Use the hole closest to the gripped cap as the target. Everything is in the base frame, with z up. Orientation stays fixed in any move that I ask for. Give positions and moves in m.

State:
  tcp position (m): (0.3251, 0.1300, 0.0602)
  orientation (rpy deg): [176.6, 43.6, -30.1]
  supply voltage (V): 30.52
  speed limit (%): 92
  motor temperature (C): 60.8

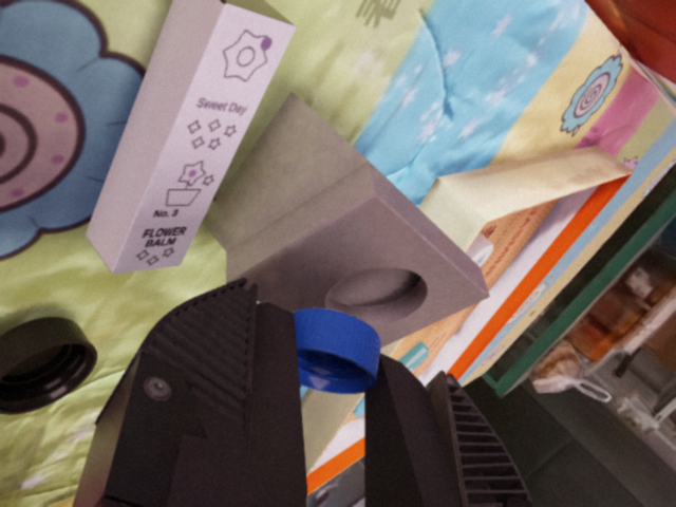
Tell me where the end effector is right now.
(0.3251, 0.1300, 0.0602)
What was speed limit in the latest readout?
92%
